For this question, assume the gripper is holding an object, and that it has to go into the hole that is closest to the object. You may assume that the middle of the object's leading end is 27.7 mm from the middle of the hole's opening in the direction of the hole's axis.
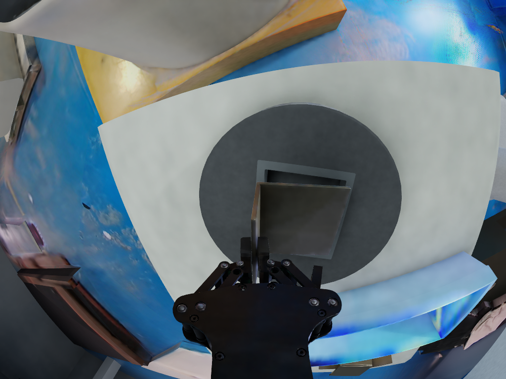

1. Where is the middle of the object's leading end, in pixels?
[298, 223]

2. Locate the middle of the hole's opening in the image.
[299, 215]

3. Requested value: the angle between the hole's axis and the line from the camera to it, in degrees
31.1

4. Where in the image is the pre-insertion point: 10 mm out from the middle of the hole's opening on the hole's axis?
[298, 220]

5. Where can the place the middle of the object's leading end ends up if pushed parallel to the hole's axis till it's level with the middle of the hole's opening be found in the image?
[299, 207]

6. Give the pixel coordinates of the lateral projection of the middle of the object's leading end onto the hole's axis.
[298, 232]

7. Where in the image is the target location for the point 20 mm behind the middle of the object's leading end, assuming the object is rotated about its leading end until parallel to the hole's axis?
[297, 237]

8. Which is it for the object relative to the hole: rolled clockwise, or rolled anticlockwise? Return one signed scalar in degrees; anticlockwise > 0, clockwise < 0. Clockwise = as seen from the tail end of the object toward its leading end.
2.1

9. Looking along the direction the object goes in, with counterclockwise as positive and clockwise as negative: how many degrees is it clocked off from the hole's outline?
2.1°

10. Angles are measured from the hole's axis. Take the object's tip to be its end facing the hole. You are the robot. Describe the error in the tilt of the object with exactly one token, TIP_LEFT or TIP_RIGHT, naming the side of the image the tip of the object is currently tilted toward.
TIP_LEFT

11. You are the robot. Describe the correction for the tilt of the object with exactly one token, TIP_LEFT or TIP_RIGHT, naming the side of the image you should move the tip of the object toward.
TIP_RIGHT

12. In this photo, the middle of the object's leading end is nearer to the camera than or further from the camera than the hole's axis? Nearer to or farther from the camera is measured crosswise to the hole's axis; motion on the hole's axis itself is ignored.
Nearer

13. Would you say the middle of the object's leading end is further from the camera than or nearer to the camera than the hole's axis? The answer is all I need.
Nearer

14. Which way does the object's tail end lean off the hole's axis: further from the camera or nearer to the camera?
Further

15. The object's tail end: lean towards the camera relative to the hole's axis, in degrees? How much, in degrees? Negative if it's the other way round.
-11.6

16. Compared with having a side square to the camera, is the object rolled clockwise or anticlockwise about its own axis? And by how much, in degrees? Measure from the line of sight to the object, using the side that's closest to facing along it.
10.1° clockwise

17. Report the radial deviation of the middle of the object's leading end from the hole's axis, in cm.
0.9
